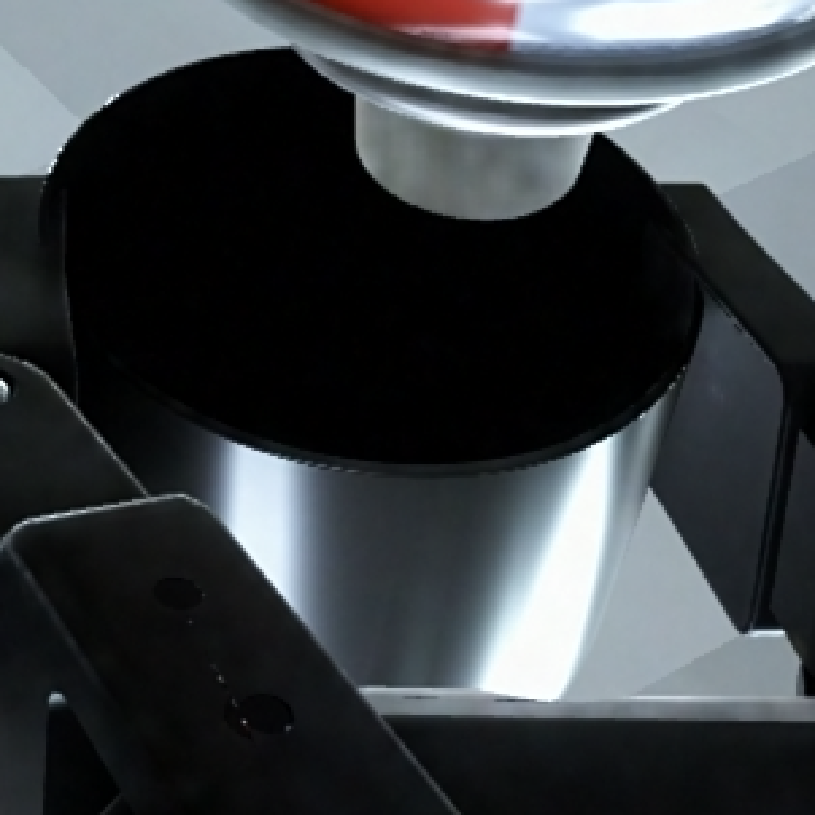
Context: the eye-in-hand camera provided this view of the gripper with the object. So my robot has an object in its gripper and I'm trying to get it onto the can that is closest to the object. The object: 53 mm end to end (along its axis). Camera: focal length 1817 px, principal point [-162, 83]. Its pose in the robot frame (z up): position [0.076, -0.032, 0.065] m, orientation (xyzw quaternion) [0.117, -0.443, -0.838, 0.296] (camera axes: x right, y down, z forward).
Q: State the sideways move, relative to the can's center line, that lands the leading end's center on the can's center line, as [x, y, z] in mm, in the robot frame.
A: [-4.1, -6.0, 0.0]
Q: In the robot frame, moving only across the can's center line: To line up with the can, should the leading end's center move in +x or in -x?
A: -x
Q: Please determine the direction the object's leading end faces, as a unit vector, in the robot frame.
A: [0.00, -0.02, -1.00]
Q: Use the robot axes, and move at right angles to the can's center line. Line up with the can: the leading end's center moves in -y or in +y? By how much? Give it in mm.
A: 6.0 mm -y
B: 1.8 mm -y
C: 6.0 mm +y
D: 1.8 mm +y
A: A
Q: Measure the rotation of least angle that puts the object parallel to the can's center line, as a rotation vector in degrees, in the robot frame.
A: [1, 0, 0]
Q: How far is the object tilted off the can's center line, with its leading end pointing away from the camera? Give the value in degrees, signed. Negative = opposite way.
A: 0
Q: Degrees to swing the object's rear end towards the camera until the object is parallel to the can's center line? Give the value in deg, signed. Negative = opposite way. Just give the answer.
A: 0
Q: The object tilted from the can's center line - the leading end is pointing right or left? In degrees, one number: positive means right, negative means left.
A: 1
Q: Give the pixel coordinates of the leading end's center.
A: [358, 228]
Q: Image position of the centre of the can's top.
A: [465, 157]
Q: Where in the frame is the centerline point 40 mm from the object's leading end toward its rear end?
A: [309, 545]
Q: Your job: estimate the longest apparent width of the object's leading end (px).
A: 673 px
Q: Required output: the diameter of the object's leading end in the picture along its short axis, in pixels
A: 418 px
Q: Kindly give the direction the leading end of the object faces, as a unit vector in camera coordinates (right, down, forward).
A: [-0.05, -0.80, -0.59]
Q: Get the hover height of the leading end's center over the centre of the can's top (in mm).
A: 8.8 mm
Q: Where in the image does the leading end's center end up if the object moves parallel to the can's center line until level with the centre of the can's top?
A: [369, 143]
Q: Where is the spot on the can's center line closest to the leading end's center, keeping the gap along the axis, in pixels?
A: [450, 242]
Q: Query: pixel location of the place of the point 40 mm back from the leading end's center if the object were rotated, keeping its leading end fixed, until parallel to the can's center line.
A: [317, 550]
